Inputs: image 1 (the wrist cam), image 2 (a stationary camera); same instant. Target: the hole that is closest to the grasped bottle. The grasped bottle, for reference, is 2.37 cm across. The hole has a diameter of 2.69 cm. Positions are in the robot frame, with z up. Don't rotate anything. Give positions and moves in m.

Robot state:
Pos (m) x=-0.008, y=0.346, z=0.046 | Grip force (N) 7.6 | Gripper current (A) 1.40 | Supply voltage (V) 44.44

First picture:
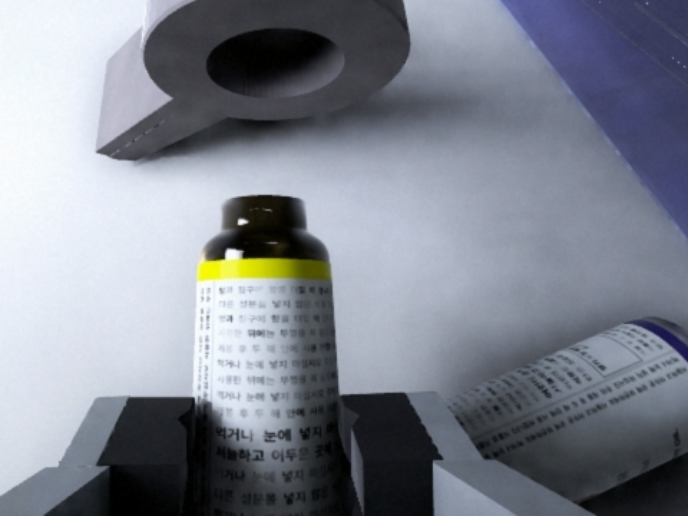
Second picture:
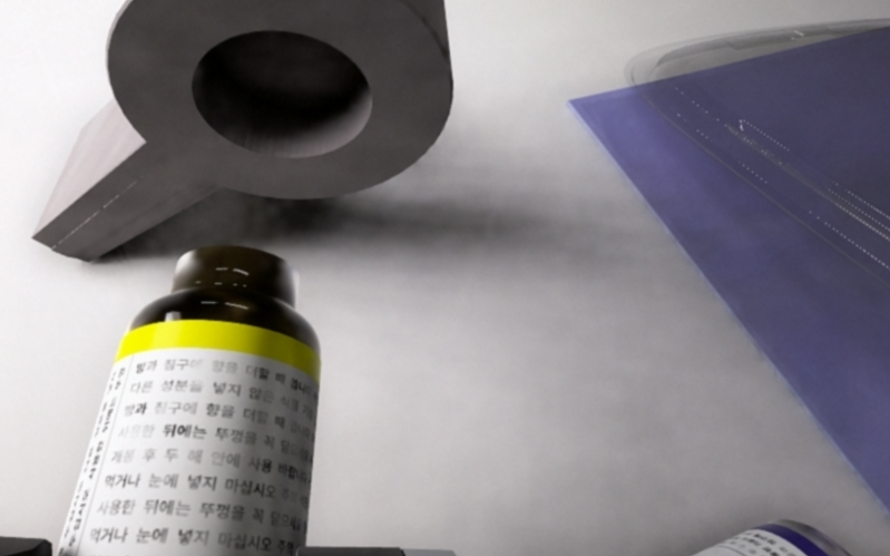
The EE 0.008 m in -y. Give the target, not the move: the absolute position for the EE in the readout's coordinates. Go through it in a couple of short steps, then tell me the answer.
Now at x=-0.008, y=0.346, z=0.046
Move by x=0.000, y=-0.008, z=0.000
x: -0.008 + 0.000 = -0.008
y: 0.346 - 0.008 = 0.338
z: 0.046 + 0.000 = 0.046
So: x=-0.008, y=0.338, z=0.046
